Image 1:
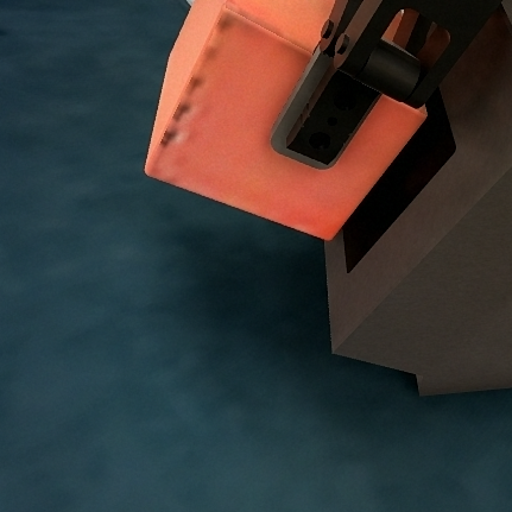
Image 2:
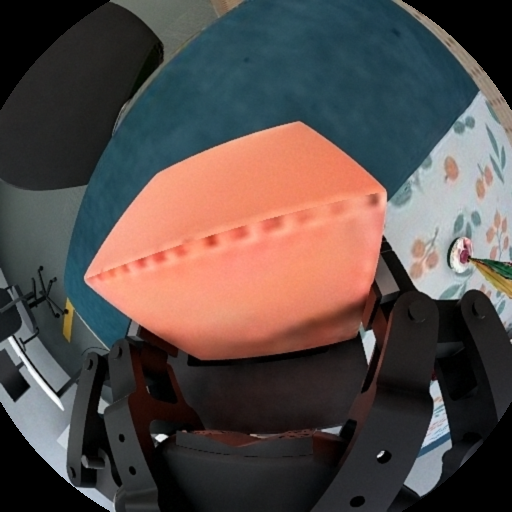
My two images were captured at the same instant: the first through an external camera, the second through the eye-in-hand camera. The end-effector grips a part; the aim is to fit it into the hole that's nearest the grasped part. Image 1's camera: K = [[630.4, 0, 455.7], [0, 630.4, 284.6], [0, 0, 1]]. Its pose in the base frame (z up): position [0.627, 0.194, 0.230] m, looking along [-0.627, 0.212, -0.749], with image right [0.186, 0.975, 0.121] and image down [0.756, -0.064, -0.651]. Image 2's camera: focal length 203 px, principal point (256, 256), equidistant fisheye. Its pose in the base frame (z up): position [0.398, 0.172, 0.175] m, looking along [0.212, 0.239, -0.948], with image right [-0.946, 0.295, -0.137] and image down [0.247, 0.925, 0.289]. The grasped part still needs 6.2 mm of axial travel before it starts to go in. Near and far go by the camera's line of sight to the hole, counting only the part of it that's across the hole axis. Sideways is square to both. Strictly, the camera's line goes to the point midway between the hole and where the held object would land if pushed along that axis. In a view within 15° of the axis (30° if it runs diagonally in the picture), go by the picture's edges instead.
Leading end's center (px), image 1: (367, 124)
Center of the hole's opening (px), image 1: (385, 150)
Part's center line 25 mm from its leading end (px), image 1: (309, 95)
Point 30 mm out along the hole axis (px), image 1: (315, 116)
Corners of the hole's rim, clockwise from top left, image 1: (422, 31), (457, 149), (347, 275), (334, 151)
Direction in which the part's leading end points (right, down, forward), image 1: [0.78, 0.29, 0.55]
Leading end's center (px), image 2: (269, 292)
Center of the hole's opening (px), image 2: (249, 304)
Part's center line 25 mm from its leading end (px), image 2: (253, 262)
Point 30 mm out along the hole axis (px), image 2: (226, 272)
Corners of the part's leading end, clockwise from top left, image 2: (212, 261), (322, 234), (357, 338), (200, 361)
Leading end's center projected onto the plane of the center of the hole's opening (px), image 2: (272, 298)
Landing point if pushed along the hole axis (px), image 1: (381, 130)
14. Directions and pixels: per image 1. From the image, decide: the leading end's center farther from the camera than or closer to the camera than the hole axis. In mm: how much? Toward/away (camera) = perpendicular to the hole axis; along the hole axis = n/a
11.6 mm farther
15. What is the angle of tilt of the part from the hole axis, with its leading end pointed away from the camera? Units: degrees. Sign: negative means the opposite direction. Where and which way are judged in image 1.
-1
